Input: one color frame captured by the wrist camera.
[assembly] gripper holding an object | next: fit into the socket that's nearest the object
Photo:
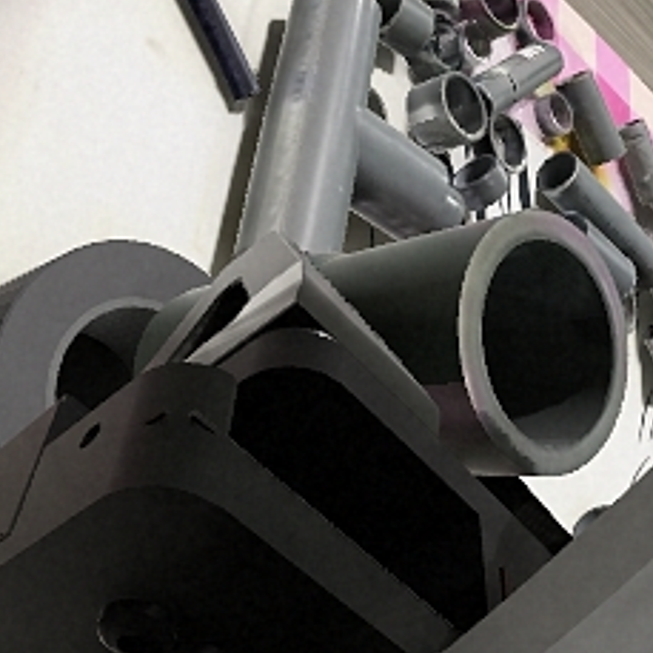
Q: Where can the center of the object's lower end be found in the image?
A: [217, 378]
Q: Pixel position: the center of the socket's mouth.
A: [142, 400]
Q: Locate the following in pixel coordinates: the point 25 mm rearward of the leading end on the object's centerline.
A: [285, 371]
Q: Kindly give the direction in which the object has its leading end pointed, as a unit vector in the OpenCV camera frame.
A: [-0.44, 0.05, 0.90]
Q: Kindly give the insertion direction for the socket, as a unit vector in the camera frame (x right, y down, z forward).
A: [-0.54, 0.11, 0.83]
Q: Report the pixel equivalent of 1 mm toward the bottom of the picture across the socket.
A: 4.4
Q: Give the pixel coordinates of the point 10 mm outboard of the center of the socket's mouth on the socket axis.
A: [166, 396]
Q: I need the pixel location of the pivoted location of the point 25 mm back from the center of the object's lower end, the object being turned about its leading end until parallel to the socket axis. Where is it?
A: [297, 363]
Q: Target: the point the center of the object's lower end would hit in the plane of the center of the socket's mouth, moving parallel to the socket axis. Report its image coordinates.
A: [151, 391]
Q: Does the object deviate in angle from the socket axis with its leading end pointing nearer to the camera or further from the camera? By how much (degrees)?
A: Further, 7°
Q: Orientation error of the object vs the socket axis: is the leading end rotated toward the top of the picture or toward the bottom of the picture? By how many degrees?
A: Up, 2°
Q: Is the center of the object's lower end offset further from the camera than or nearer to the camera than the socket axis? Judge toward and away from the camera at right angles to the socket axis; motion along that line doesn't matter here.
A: Further
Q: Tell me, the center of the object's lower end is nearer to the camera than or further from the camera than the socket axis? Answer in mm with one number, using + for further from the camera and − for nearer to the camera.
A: +3
